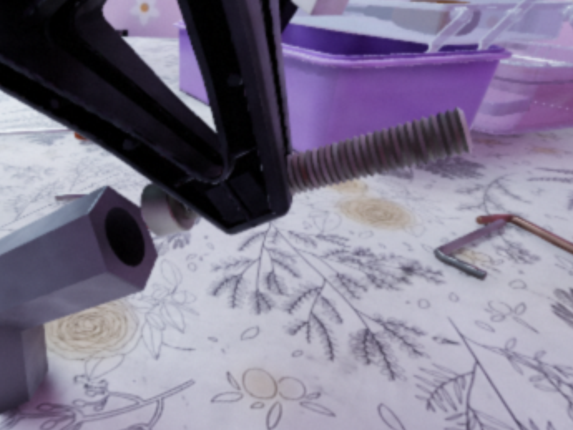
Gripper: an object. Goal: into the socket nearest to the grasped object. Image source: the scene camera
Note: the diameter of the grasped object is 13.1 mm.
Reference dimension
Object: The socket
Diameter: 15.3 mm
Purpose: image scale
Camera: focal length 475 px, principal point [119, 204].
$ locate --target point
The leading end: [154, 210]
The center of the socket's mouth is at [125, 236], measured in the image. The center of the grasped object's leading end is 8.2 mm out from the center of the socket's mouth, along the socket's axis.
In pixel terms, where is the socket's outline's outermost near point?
[109, 243]
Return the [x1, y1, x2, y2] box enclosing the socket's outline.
[105, 207, 144, 266]
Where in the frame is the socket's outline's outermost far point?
[140, 229]
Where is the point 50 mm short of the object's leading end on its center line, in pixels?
[382, 151]
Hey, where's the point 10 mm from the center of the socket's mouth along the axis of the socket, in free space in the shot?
[158, 222]
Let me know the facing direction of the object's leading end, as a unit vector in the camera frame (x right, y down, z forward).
[-0.79, 0.22, 0.58]
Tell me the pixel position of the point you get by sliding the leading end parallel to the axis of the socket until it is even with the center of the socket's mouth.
[128, 222]
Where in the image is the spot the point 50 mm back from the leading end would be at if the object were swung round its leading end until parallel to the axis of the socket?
[371, 116]
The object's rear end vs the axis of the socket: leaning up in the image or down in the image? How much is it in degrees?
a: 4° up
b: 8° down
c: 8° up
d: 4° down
b
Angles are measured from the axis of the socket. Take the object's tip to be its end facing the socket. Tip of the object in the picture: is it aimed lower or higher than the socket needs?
higher
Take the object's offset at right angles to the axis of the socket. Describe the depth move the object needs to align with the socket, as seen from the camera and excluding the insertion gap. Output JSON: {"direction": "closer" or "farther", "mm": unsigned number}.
{"direction": "closer", "mm": 3.6}
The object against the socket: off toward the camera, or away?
away
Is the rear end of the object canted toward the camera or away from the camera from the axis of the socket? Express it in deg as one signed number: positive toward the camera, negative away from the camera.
3
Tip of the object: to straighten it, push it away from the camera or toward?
Toward
